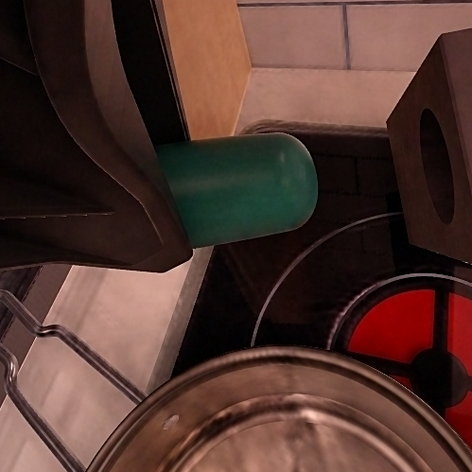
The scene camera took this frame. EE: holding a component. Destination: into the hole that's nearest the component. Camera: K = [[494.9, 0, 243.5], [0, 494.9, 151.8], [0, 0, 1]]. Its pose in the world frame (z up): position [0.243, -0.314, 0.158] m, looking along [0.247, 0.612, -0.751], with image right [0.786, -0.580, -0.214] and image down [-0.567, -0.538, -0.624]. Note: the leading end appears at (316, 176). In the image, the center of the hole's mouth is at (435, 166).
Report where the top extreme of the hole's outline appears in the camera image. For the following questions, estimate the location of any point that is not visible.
(424, 108)
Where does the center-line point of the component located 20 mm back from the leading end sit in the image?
(231, 189)
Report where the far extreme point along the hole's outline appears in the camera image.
(423, 167)
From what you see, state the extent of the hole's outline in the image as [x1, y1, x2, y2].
[419, 108, 454, 225]
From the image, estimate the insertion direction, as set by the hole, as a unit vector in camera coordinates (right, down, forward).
[0.98, -0.16, -0.14]
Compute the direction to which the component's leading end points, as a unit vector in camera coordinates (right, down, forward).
[0.97, -0.16, -0.20]
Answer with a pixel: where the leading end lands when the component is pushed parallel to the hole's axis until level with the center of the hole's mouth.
(434, 157)
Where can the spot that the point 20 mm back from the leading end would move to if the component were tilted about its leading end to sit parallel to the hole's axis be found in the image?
(230, 189)
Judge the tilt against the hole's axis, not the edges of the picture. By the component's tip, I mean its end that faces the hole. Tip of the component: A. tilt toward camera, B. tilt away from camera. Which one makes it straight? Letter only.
B
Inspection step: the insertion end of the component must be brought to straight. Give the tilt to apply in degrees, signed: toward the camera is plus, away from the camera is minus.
-3°
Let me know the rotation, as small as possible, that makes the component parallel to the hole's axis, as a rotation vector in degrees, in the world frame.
[1, 2, 2]
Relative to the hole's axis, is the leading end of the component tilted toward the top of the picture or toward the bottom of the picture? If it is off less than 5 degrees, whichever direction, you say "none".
none
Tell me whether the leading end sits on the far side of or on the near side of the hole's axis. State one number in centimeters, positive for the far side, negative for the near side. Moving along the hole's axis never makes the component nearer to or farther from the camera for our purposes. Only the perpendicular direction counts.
-0.01
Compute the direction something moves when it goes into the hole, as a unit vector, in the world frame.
[0.82, -0.57, 0.00]
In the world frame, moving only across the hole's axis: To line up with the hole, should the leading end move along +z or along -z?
-z
